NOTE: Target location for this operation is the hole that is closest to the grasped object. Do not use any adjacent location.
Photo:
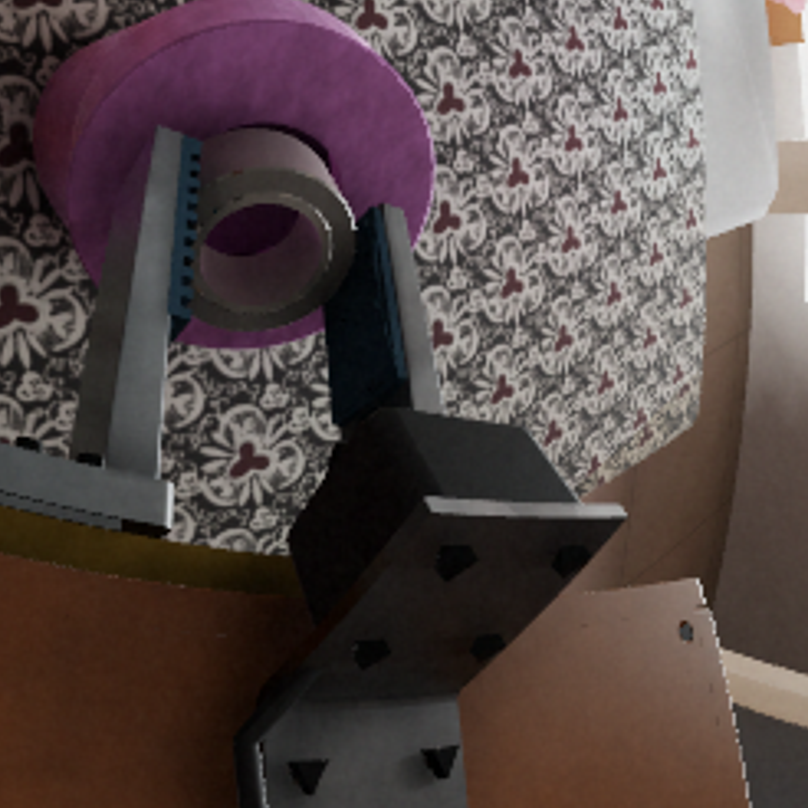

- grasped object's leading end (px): [246, 210]
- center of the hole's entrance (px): [257, 204]
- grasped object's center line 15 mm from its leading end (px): [258, 246]
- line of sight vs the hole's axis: 31°
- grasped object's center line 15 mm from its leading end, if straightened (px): [257, 246]
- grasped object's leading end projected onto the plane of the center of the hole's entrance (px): [242, 200]
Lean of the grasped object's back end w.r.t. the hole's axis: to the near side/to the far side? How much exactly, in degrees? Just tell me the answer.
0°
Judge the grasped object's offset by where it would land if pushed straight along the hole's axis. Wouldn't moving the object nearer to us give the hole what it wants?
No
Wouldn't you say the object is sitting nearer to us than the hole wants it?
Yes
